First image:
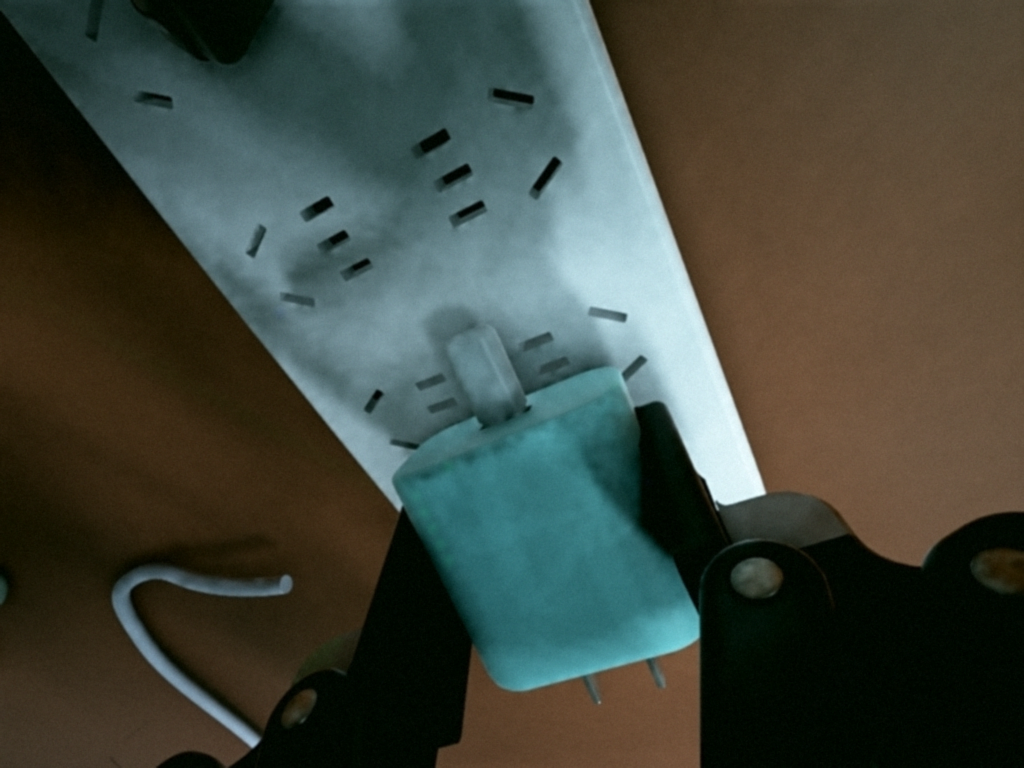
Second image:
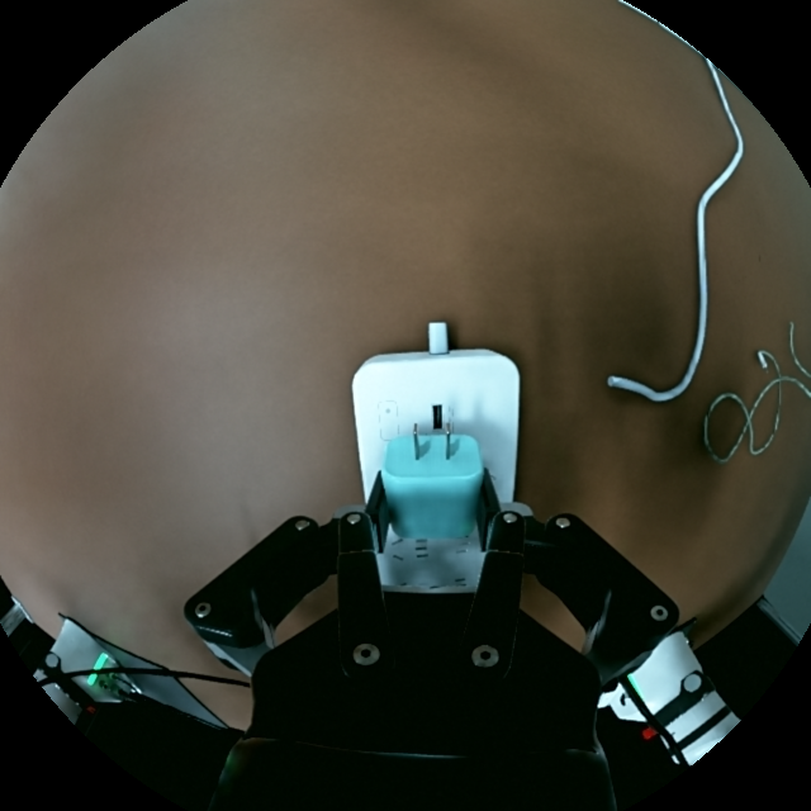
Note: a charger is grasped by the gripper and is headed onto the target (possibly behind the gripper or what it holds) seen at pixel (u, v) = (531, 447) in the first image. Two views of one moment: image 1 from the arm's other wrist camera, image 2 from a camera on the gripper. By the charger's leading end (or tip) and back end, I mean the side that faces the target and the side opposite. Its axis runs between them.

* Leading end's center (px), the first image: (559, 489)
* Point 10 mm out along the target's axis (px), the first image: (526, 478)
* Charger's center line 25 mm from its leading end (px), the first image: (548, 551)
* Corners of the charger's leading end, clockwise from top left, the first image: (444, 427), (597, 365), (678, 551), (526, 598)
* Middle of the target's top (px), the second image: (442, 463)
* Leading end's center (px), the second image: (433, 467)
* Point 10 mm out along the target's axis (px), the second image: (445, 470)
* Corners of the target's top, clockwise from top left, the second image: (350, 365), (520, 355), (510, 533), (372, 548)
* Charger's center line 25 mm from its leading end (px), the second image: (433, 506)
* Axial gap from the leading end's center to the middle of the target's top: 12 mm
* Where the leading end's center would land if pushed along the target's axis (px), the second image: (430, 457)
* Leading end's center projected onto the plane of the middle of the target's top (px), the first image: (563, 451)
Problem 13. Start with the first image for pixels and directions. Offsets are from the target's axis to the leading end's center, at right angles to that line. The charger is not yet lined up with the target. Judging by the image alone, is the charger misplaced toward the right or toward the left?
Toward the right
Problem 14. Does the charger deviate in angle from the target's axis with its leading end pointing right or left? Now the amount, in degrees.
Right, 3 degrees
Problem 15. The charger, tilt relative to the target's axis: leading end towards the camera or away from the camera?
Away
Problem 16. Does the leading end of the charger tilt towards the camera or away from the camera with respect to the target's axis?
Away
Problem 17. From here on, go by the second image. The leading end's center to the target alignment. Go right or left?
Right
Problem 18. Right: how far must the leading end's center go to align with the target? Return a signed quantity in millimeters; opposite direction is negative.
5
